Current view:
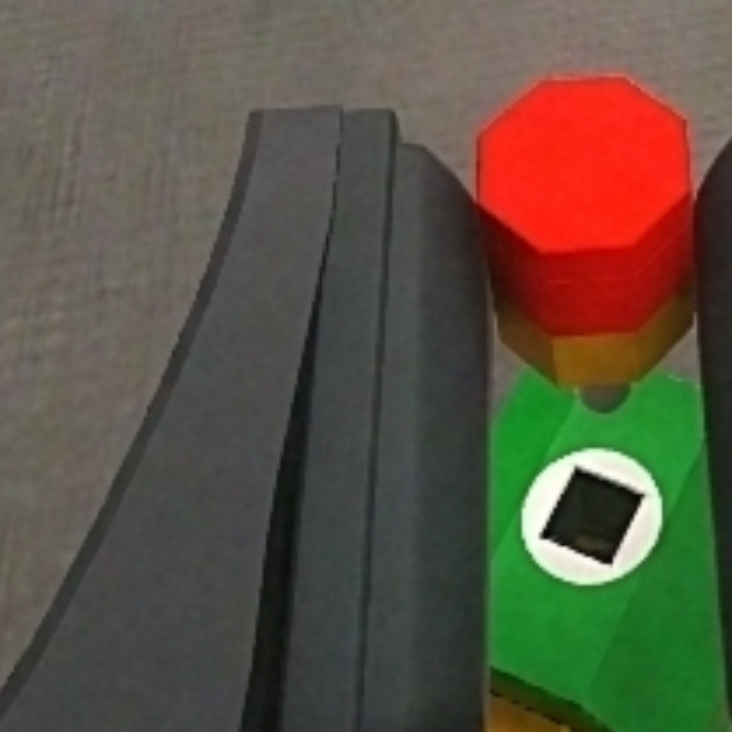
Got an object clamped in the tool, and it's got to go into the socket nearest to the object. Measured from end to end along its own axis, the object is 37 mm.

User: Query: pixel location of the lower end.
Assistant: (604, 397)
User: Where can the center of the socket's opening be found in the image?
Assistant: (592, 514)
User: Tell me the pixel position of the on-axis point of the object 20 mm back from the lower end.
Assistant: (594, 279)
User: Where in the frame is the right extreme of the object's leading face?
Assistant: (629, 393)
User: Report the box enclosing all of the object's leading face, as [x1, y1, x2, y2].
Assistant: [579, 374, 629, 420]
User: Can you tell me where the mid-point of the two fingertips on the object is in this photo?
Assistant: (588, 170)
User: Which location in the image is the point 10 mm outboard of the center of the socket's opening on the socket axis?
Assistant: (585, 463)
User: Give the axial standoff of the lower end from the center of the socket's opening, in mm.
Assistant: 11
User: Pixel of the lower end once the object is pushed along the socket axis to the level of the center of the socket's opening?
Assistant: (611, 454)
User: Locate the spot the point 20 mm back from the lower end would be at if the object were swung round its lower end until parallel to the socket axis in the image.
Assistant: (590, 275)
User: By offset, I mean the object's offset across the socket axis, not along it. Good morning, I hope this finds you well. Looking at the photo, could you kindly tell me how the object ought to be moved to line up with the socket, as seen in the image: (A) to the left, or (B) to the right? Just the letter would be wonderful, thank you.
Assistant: A
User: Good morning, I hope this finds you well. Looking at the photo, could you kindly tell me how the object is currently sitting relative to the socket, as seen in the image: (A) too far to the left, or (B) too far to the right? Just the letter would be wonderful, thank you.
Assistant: B
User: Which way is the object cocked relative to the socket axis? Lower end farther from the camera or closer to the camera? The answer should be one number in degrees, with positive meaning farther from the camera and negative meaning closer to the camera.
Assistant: 1
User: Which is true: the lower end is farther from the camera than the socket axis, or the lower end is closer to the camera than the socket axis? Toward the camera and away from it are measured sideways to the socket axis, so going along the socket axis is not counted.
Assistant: farther
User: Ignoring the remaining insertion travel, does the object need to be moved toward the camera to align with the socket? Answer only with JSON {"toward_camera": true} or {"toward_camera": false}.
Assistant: {"toward_camera": true}
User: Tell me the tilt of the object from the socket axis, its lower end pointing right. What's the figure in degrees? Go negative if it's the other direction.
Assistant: -1
